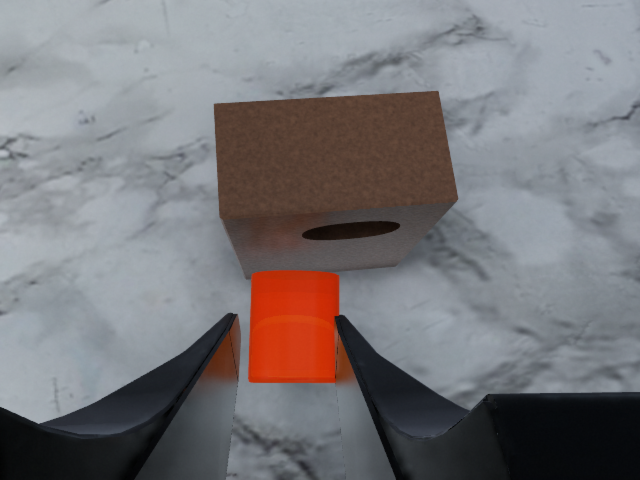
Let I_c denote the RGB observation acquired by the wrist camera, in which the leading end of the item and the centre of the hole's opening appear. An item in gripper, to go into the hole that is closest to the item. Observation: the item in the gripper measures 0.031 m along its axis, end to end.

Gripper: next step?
Tilt the item's tail end 6 degrees to the right, pivoting on its leading end. Shift the item 17 mm to the right and 12 mm nearer to the camera. Then push it straight in.

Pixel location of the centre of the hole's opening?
(351, 231)

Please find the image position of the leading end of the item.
(295, 275)

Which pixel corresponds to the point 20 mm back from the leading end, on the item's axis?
(294, 343)

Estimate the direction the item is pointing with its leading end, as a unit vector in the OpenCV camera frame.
[0.01, -0.96, 0.27]

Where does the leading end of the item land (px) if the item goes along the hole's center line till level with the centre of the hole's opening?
(293, 247)

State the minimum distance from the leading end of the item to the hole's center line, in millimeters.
21
